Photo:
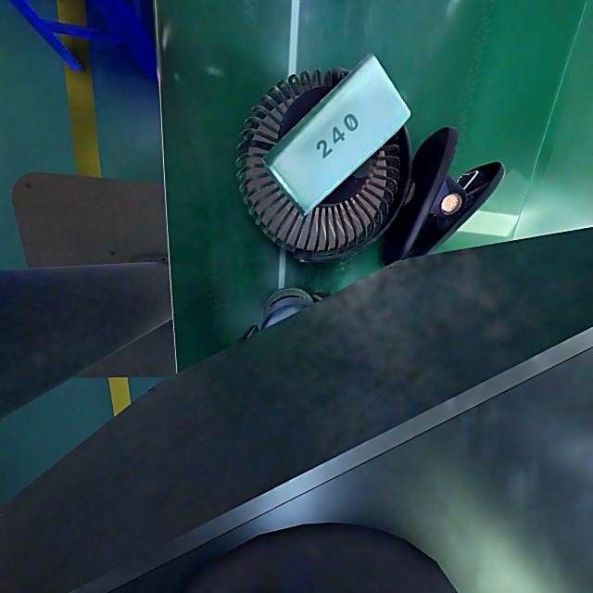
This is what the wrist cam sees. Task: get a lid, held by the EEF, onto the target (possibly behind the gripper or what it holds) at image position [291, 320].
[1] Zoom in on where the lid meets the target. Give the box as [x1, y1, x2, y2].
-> [230, 260, 330, 360]
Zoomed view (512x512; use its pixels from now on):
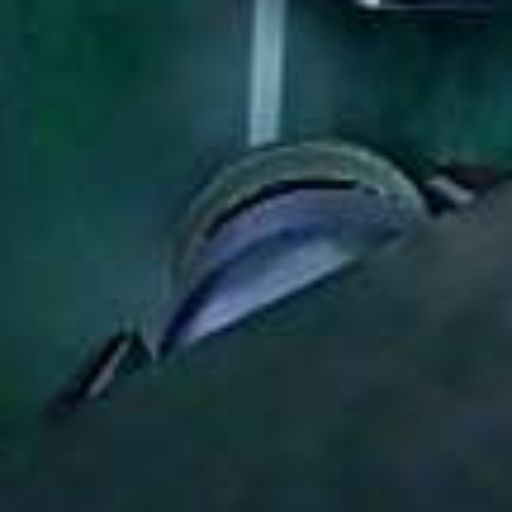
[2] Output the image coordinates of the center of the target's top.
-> [316, 308]
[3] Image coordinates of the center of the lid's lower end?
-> [327, 346]
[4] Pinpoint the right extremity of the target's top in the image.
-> [454, 279]
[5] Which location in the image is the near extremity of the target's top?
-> [288, 172]
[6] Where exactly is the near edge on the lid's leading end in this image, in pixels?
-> [296, 191]
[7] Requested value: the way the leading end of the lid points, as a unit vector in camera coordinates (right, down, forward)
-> [-0.13, -0.26, 0.96]
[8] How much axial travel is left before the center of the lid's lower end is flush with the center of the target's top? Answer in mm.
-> Unclear from this far: about 14 to 34 mm. A closer look would help.
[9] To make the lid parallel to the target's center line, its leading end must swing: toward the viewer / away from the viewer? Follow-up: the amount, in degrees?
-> 3 degrees away
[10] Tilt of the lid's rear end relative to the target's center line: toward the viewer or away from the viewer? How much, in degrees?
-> 3 degrees away
